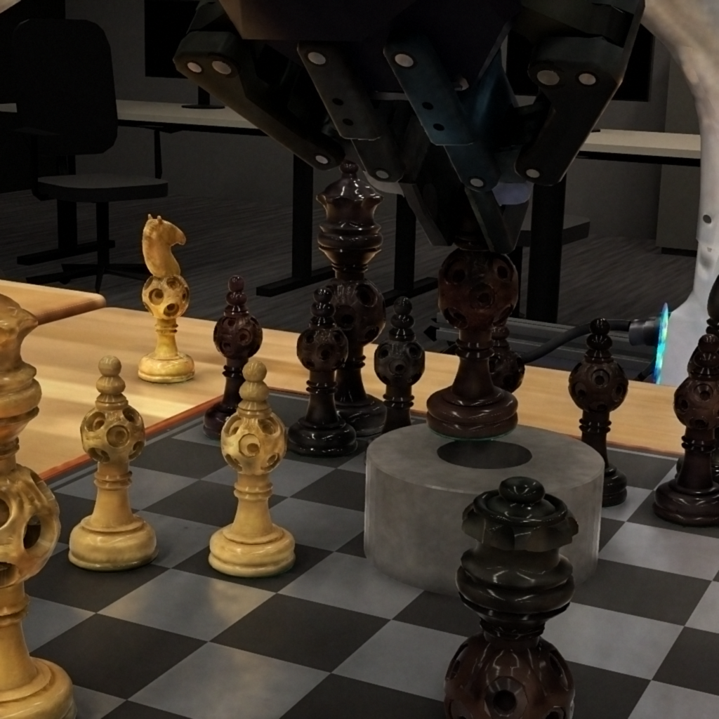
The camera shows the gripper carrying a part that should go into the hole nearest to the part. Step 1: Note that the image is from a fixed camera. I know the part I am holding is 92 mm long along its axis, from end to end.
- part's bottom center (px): (471, 425)
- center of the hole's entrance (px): (484, 453)
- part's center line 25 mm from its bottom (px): (473, 353)
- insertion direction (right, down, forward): [-0.03, 0.97, 0.24]
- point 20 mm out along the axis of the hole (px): (487, 396)
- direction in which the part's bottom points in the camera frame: [-0.01, 0.96, 0.28]
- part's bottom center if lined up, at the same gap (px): (486, 427)
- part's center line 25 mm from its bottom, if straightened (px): (474, 353)
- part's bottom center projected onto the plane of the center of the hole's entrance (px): (470, 452)
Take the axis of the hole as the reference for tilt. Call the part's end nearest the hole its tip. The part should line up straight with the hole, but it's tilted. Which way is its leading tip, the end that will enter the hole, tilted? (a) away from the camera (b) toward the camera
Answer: a
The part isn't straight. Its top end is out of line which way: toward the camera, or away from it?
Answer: toward
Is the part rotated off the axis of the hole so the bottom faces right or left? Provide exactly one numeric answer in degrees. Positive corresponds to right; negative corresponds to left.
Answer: +1
